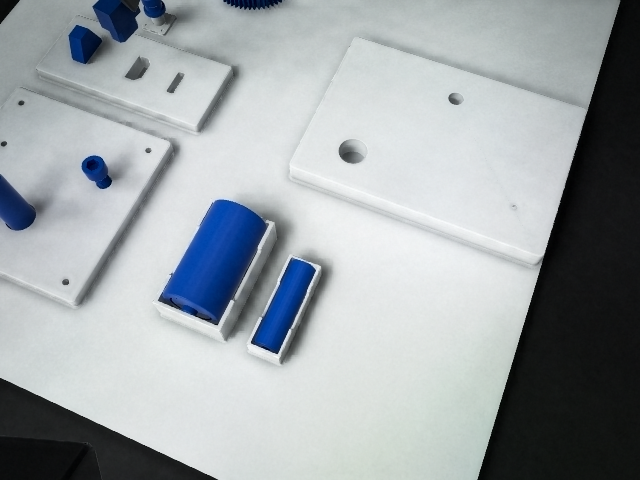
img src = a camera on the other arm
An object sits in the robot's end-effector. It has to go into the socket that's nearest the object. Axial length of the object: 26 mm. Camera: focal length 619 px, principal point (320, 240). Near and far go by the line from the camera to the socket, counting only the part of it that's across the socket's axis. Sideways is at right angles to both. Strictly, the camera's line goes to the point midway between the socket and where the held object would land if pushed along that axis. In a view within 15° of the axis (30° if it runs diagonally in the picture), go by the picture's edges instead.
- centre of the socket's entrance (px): (138, 68)
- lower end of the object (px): (126, 32)
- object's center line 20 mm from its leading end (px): (116, 6)
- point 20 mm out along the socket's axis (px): (129, 46)
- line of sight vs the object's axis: 45°
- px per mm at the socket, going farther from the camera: 1.2
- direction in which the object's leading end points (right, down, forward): [0.01, 0.40, 0.91]
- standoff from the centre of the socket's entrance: 29.7 mm
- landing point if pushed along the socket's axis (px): (140, 65)
